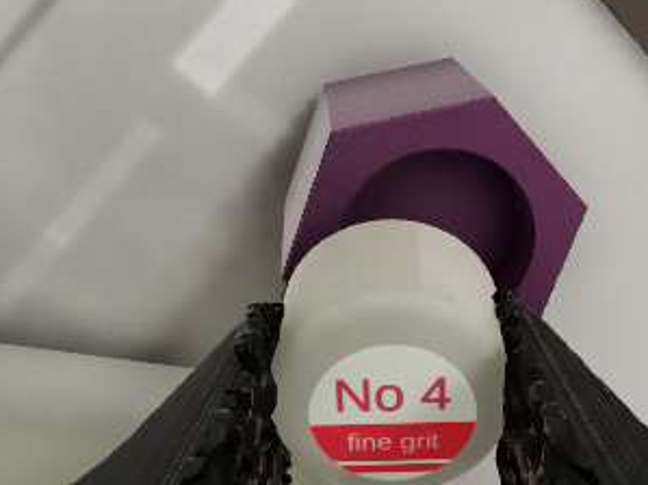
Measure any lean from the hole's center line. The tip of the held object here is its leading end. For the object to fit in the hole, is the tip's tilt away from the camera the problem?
No

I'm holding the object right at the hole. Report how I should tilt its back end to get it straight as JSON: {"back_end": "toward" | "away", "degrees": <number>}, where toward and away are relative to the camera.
{"back_end": "toward", "degrees": 3}

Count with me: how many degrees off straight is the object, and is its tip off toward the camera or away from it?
3 degrees, toward the camera.

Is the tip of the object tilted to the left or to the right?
The tip is tilted to the right.

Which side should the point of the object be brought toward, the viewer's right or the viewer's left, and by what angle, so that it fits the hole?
The viewer's left, 8°

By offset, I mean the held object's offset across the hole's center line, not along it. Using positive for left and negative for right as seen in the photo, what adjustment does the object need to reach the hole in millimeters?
-10 mm

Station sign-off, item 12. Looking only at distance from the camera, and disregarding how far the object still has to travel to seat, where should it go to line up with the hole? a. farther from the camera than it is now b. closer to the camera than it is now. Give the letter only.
b
